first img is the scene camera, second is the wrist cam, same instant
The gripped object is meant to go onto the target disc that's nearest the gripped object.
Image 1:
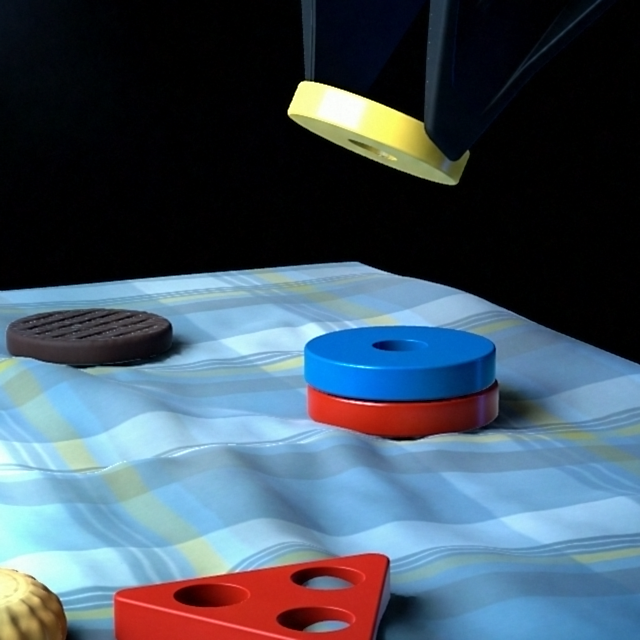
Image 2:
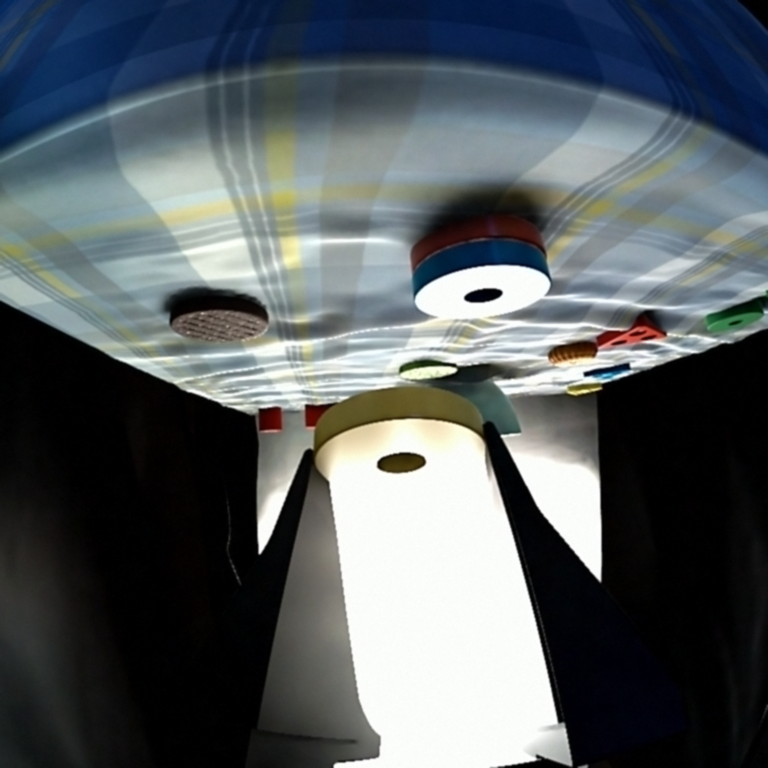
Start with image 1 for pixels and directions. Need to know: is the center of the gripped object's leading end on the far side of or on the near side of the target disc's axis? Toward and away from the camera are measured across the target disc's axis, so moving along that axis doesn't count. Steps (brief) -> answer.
Image 1: leading end at (371, 149), target disc at (399, 345)
Image 2: leading end at (399, 434), target disc at (483, 295)
Let g be the gap along the axis, d the offset away from image 1's camera, and s the offset to the right in image 1
s ≈ -6.6 mm
In image 1 it looks 47.7 mm out along the axis: 0.98 g + 0.22 d = 47.7
In image 2 it looks -27.0 mm across the axis (right is positive): -0.7 d + 0.71 s = -27.0
Solving: g = 41.5 mm, d = 31.9 mm
Final answer: far side

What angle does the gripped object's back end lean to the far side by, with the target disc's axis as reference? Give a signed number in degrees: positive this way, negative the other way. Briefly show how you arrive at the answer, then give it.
If it were straight, the gripped object would be seen about 82° from end-on
It's seen about 96° from end-on
Its back end leans 96 - 82 = 14° to the far side, so its leading end points to the near side
Final answer: +14

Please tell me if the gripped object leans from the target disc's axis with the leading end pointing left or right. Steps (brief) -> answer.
Leading end at (371, 149)
10 mm back along its center line: (387, 112)
If it were straight, that would be at (371, 108)
The difference has a component of 15.8 px right
At about 4.11 px/mm, that's 15.8 / 4.11 = 3.8 mm
Its back end leans asin(3.8 / 10) = 22° that way, so its leading end points left
Final answer: left

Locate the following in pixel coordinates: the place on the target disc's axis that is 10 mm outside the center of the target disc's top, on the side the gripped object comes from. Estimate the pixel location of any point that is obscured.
(399, 303)

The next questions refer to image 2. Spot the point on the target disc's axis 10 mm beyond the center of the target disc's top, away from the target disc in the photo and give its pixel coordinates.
(488, 325)

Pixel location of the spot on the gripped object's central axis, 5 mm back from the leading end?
(400, 451)

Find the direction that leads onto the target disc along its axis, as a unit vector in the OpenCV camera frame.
[-0.08, -0.98, 0.17]

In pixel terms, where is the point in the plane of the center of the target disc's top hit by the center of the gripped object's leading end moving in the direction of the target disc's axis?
(386, 289)

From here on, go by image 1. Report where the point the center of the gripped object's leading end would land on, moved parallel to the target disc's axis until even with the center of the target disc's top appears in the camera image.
(372, 316)

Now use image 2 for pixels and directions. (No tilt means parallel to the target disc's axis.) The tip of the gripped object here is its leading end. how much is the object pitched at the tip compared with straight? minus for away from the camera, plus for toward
-26°
